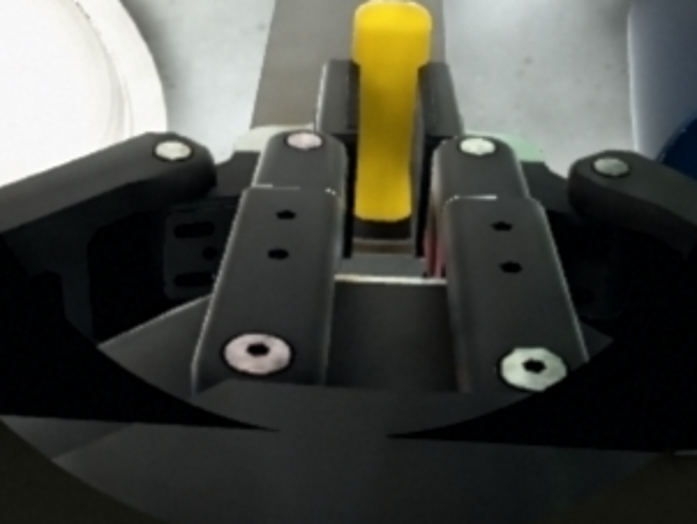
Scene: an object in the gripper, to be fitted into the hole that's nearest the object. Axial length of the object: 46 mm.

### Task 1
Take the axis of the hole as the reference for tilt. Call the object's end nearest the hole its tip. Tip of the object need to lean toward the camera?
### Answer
No

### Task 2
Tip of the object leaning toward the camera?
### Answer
Yes

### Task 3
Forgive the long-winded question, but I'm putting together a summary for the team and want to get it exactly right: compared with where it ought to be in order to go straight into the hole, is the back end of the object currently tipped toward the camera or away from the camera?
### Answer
Away

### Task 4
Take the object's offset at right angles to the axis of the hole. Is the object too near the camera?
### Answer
Yes
